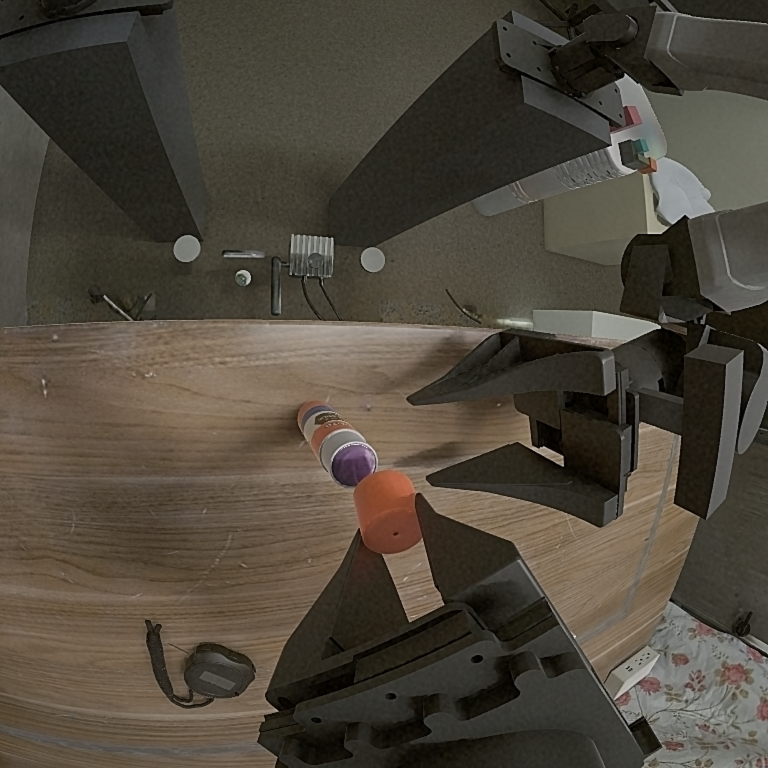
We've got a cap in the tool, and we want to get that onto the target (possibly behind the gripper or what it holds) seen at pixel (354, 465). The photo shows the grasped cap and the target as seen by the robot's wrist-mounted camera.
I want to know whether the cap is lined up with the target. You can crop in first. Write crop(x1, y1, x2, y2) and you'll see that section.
crop(280, 400, 450, 570)
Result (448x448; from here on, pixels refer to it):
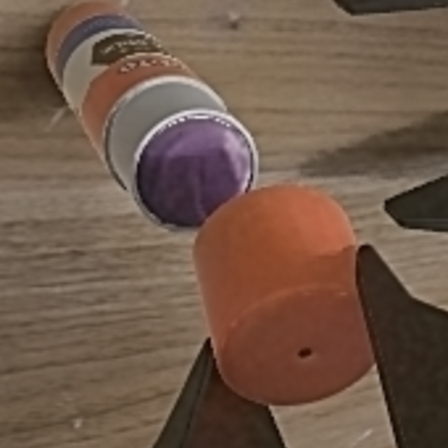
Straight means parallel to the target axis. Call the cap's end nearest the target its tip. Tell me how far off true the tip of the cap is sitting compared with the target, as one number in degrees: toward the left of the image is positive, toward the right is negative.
-8°
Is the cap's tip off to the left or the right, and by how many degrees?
The right, 8°
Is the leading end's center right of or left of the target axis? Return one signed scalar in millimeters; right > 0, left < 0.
6.3
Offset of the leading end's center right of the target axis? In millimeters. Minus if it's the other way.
6.3
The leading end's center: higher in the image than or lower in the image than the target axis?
Lower
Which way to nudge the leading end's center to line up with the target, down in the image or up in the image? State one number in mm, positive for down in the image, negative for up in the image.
-5.9
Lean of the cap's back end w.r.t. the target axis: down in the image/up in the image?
Down
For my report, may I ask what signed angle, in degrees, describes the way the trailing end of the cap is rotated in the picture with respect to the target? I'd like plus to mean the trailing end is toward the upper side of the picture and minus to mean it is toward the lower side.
-16°
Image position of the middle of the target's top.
(195, 173)
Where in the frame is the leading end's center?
(272, 248)
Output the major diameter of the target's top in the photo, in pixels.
133
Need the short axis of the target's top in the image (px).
119
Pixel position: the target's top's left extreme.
(129, 180)
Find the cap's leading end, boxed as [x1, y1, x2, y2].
[192, 184, 351, 306]
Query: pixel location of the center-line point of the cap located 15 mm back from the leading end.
(291, 309)
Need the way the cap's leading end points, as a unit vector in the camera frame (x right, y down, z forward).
[-0.20, -0.42, 0.89]
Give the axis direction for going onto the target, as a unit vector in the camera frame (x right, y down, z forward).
[-0.35, -0.15, 0.92]
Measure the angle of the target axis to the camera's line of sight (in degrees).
26
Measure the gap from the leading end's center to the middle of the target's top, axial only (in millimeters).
23.2
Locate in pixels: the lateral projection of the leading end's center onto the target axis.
(236, 221)
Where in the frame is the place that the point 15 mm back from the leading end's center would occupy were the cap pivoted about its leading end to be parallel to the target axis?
(306, 286)
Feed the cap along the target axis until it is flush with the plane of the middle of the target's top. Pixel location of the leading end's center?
(228, 198)
